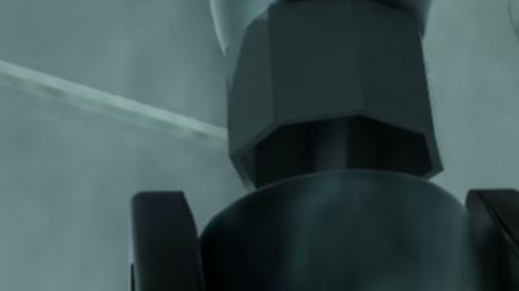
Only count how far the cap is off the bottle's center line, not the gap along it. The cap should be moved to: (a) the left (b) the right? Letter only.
b
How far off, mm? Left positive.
2 mm
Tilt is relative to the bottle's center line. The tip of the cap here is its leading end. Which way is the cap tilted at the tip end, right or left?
Left
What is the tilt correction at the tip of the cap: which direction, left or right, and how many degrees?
Right, 3°
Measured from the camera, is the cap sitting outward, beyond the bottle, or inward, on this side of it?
Inward
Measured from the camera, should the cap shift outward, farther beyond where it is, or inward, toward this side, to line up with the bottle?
Outward
